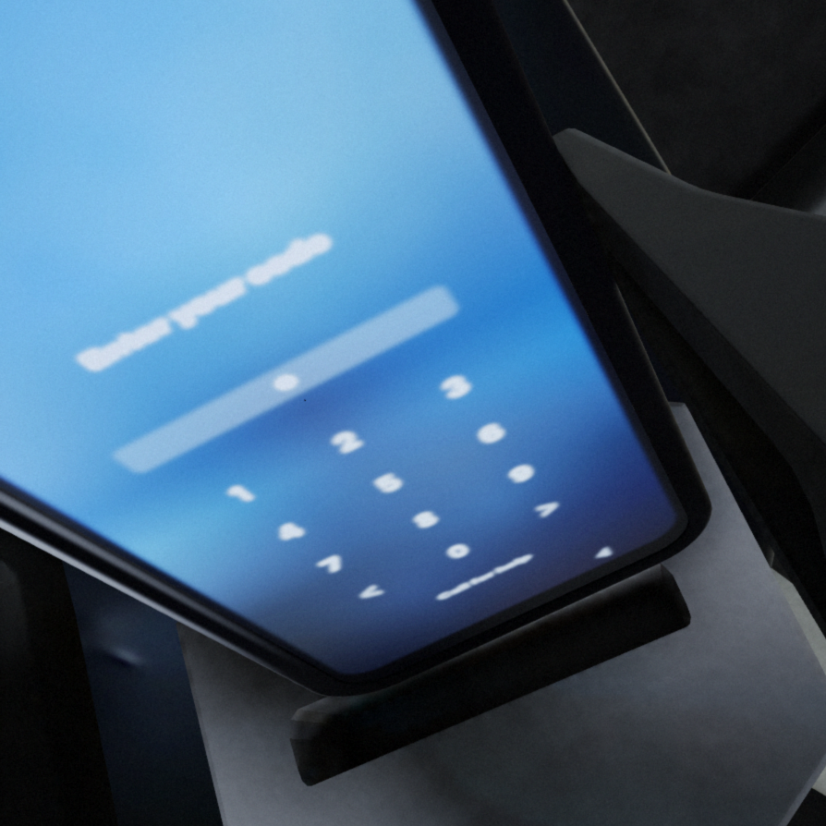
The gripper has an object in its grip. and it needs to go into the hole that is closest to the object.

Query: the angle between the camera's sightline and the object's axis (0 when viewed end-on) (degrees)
27 degrees
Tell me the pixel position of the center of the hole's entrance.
[484, 670]
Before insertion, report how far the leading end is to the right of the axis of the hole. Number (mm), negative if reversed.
9.9
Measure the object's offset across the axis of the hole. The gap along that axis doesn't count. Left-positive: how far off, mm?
-9.9 mm
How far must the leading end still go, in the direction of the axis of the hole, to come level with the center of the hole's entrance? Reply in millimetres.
Unclear from nearly end-on: about 0 to 19 mm. A side view would help.
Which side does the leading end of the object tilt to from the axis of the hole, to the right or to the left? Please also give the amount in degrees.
Right, 10 degrees
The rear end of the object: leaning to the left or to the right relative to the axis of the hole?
Left
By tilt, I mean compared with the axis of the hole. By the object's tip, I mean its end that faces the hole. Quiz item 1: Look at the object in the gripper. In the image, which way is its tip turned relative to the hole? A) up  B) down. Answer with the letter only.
B
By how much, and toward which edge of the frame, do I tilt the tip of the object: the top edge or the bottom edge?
11° toward the top edge
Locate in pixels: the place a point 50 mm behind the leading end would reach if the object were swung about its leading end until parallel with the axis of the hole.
[468, 552]
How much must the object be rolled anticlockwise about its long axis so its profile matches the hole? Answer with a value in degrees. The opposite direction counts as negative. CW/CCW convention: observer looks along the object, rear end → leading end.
0
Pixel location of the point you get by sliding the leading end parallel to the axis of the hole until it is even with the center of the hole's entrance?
[531, 612]
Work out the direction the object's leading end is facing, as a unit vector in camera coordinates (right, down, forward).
[0.37, 0.52, 0.77]
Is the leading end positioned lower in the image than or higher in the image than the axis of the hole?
Higher
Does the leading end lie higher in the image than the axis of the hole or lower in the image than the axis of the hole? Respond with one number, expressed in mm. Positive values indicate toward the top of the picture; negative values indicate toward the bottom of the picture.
11.2
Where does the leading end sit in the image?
[521, 603]
